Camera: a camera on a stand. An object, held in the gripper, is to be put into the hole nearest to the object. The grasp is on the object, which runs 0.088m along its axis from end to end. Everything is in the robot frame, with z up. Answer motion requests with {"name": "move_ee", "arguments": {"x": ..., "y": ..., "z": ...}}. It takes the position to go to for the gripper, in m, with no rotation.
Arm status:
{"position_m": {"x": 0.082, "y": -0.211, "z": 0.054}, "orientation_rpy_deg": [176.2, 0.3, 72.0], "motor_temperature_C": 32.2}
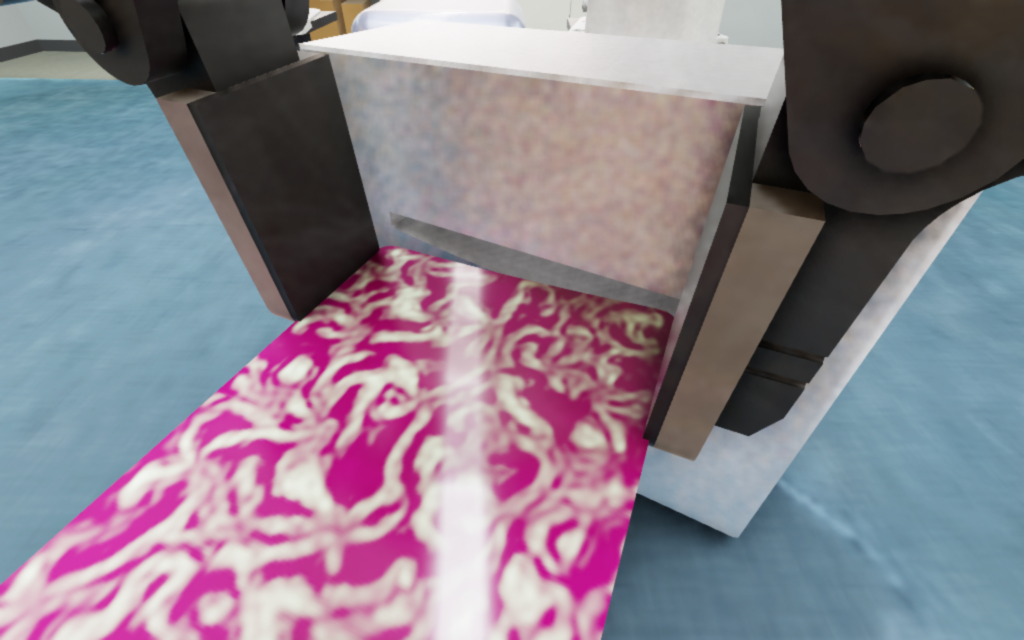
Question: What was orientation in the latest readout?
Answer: [176.2, 0.3, 72.0]
